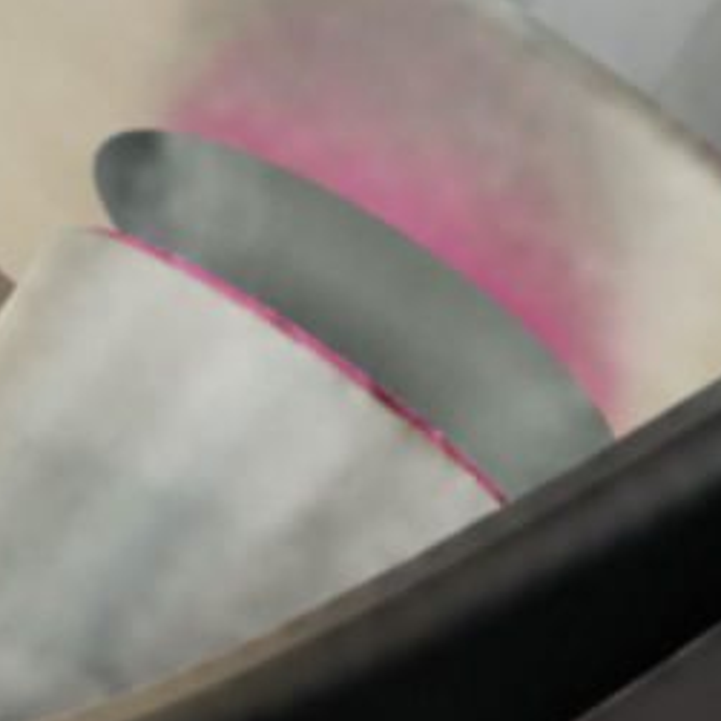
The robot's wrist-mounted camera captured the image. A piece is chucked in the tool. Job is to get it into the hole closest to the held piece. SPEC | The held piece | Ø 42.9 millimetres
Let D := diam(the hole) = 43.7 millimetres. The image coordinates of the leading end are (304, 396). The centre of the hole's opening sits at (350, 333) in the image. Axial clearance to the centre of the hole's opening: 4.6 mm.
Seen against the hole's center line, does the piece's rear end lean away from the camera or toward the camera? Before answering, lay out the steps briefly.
If it were straight, the piece would be seen about 74° from end-on
It's seen about 81° from end-on
Its rear end leans 81 - 74 = 7° away from the camera, so its leading end points toward the camera
So: Away

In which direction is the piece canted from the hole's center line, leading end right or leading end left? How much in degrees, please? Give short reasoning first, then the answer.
Leading end at (304, 396)
20 mm back along its center line: (144, 623)
If it were straight, that would be at (151, 624)
The difference has a component of 6.9 px left
At about 13.8 px/mm, that's 6.9 / 13.8 = 0.5 mm
Its rear end leans asin(0.5 / 20) = 1° that way, so its leading end points right
So: Right, 1 degree

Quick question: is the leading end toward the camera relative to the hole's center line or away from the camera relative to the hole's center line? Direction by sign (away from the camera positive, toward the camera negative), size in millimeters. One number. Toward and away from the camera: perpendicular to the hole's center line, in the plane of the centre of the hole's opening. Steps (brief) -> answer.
Leading end at (304, 396), hole at (350, 333)
Gap along the axis ≈ 4.6 mm
Pushed straight in, it lands at (339, 345)
Its miss has a component of 15.9 px away from the camera
Scale that way ≈ 4.31 px/mm
Offset = 15.9 / 4.31 = 3.7 mm
So: 3.7

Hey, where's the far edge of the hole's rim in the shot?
(303, 402)

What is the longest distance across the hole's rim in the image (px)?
625 px

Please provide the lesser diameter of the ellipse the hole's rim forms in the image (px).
196 px

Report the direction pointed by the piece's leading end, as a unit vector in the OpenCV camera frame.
[0.58, -0.81, -0.06]

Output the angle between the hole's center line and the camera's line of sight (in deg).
72 degrees

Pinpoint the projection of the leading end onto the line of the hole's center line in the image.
(314, 386)
